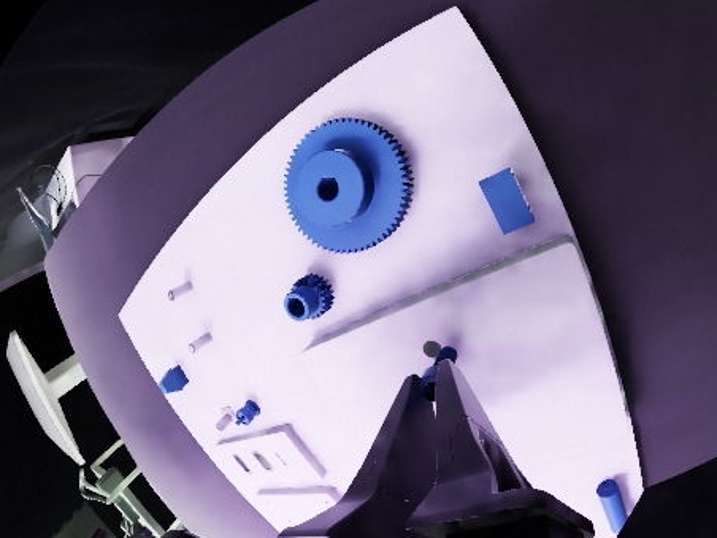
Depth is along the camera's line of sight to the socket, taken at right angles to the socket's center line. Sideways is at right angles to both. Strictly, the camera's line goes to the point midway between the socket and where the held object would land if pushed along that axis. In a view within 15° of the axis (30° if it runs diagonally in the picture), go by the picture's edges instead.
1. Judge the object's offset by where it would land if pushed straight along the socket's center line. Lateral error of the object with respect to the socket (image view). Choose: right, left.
Right
